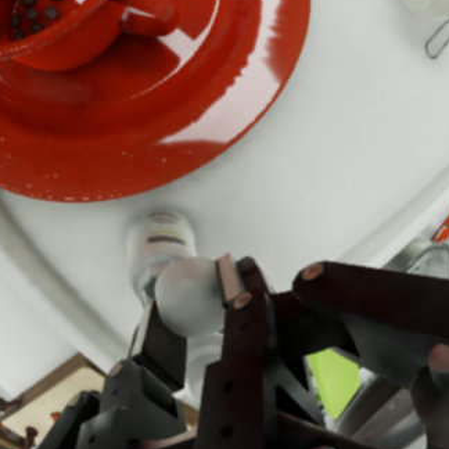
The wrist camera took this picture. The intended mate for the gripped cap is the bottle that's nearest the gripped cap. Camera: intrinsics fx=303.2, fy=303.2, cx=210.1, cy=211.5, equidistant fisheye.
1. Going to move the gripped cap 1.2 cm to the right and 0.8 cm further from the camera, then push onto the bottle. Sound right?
Not yet. That move goes the wrong way. Swing the gripped cap's rear end 3° to the right and 4° nearer to the camera, pivoting on its leading end. Move the gripped cap 1.2 cm to the left and 0.8 cm further from the camera. Then push it straight on.
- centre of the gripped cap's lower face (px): (194, 290)
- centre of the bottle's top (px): (167, 296)
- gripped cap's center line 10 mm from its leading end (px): (196, 305)
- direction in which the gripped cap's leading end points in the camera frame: [-0.15, -0.38, 0.91]
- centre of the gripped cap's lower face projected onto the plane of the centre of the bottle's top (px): (190, 277)
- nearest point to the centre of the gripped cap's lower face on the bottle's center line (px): (169, 310)
